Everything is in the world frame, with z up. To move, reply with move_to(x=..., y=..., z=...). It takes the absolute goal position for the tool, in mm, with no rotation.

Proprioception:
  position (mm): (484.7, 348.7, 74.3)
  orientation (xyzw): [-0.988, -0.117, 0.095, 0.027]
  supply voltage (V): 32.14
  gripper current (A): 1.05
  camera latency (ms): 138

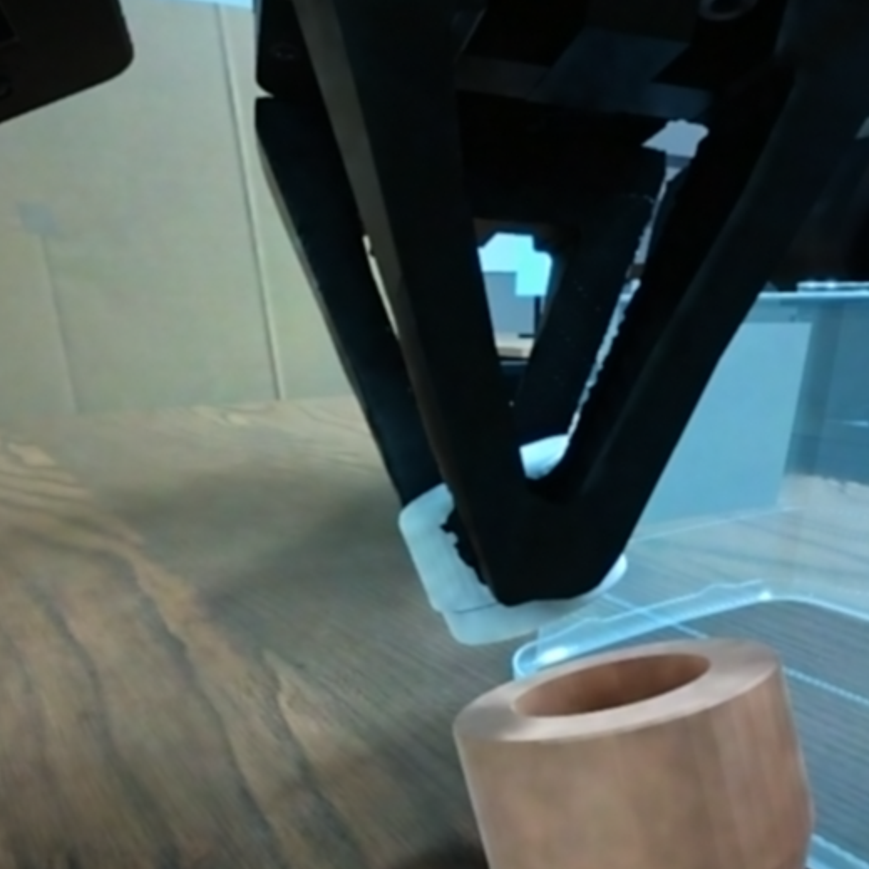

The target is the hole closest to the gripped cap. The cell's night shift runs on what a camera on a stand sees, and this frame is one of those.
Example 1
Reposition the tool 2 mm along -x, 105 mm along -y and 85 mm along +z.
move_to(x=482.7, y=243.7, z=159.3)
